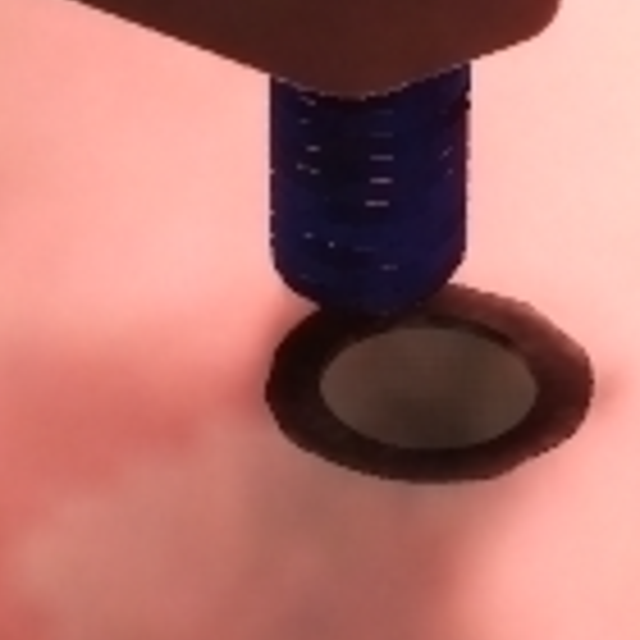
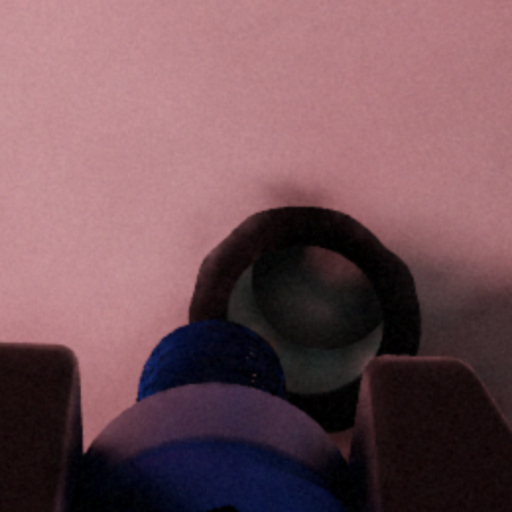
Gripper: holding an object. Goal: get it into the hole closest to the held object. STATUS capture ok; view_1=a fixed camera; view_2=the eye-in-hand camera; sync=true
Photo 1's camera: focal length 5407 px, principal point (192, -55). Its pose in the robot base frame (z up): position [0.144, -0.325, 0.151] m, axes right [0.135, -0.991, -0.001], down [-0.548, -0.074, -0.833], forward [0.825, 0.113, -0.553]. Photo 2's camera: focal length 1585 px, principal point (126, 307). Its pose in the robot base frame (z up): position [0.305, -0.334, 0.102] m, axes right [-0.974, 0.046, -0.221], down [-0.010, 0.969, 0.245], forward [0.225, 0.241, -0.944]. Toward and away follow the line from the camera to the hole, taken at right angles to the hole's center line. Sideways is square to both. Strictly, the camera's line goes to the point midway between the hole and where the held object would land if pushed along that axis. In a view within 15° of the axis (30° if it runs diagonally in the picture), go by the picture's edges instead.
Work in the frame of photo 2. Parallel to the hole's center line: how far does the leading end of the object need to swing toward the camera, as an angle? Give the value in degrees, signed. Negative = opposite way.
5
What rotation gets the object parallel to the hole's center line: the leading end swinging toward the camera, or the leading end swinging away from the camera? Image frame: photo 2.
toward
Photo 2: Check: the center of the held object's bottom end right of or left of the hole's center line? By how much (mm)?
left, 2.8 mm
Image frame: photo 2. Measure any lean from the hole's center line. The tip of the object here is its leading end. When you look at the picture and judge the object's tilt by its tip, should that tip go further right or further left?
The tip should go further right.
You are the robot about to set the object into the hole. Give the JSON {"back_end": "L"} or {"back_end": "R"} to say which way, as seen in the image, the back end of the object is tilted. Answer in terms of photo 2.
{"back_end": "R"}
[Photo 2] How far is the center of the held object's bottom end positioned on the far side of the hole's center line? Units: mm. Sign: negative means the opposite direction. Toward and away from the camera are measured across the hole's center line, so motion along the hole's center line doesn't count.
4.9
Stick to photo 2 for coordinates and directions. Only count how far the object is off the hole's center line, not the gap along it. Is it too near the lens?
No
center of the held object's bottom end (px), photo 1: (368, 247)
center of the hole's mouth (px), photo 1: (428, 380)
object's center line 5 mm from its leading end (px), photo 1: (368, 161)
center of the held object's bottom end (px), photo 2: (212, 386)
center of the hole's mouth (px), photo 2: (303, 322)
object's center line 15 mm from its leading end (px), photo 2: (212, 479)
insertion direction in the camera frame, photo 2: [0.22, -0.25, 0.94]
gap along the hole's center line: 2.8 mm
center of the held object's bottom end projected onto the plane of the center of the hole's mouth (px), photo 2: (221, 372)
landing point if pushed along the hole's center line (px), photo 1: (367, 302)
